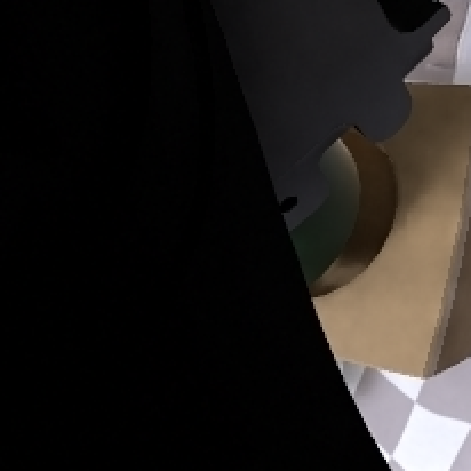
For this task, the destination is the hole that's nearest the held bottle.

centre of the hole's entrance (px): (298, 201)
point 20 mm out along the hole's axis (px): (277, 183)
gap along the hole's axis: 8 mm
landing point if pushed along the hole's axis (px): (273, 215)
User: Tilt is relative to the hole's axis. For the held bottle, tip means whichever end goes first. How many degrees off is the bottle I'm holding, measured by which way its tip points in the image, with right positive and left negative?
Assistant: 6.1°
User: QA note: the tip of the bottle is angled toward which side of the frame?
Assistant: Right
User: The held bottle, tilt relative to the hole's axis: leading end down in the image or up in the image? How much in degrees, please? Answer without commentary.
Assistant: down, 9.1 degrees
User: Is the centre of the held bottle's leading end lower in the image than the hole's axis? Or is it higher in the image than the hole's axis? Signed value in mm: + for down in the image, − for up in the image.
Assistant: 4
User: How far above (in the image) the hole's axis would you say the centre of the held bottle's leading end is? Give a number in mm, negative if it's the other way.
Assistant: -4
